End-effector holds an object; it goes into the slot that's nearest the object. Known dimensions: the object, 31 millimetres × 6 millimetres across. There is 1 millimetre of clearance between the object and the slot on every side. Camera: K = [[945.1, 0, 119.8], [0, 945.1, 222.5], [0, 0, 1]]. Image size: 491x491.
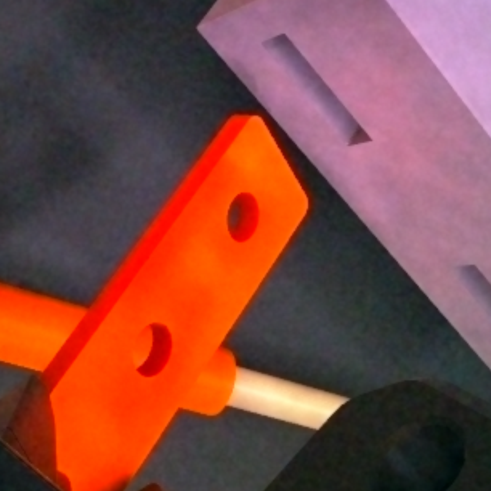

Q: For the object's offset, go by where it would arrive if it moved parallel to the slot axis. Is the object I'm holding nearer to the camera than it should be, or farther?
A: It's farther than it should be.

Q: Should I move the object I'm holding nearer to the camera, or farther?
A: I should move it nearer.

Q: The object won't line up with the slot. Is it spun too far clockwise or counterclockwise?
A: It's spun 17° too far clockwise.

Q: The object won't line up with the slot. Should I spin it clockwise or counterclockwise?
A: Spin it 17° counterclockwise.

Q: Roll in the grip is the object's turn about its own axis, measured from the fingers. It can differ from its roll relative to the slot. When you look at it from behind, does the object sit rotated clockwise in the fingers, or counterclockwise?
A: clockwise

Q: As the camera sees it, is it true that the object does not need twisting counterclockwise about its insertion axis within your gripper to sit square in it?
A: No
